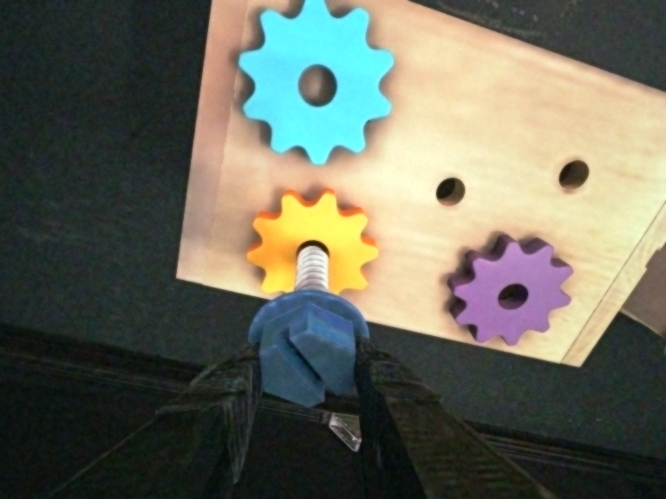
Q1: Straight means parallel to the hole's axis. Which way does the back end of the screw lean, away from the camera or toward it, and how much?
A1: Away from the camera, 6 degrees.
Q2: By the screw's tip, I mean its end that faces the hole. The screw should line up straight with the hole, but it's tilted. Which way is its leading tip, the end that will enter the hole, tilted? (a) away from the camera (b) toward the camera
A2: b
